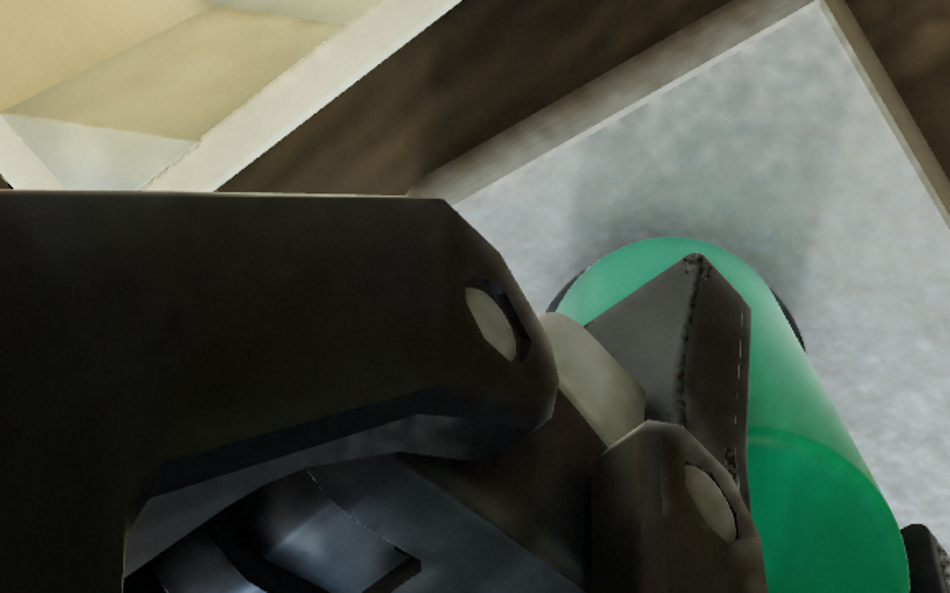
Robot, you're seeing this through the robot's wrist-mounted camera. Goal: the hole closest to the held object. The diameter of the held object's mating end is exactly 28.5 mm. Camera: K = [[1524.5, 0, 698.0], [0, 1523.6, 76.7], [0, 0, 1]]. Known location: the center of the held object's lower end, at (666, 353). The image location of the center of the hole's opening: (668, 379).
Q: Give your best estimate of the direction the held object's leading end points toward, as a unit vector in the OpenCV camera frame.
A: [-0.10, -0.14, 0.98]

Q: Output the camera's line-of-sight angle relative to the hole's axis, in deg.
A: 25

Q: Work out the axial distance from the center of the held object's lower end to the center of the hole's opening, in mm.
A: 3.2

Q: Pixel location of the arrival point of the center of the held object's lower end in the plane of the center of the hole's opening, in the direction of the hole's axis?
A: (668, 342)

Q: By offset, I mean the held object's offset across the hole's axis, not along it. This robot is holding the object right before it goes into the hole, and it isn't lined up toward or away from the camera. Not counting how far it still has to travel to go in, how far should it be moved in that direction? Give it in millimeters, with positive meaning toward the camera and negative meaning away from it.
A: -4.7 mm

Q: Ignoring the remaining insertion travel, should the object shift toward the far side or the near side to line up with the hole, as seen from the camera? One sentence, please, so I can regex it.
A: It should shift toward the far side.

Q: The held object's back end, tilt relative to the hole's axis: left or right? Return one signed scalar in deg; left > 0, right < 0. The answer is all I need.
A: -8

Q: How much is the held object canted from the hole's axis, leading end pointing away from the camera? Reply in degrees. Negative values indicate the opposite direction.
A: 7
